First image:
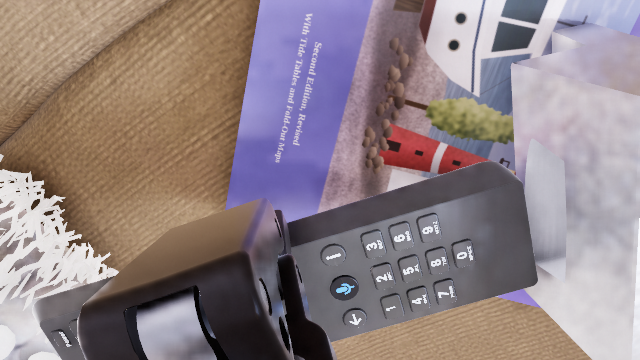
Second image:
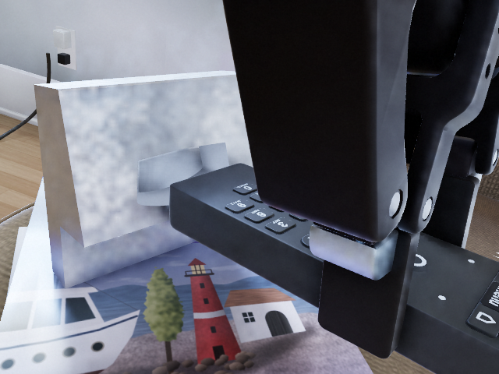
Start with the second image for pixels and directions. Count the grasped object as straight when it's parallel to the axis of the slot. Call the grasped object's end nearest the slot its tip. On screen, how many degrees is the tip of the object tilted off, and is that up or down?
2°, up

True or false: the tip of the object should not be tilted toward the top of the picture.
True

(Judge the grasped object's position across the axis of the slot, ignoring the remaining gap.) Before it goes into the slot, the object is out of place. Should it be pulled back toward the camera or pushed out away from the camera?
Pulled back

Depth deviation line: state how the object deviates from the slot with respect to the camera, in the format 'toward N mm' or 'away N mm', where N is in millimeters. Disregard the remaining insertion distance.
away 10.7 mm

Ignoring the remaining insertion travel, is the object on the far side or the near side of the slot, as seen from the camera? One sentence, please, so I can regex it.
It is on the far side.

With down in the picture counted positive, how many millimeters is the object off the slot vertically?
4.8 mm

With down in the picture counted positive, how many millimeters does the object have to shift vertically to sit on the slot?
-4.8 mm

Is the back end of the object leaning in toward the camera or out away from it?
away

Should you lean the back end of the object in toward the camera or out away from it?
toward

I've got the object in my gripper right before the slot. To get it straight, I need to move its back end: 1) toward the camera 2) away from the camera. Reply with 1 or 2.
1
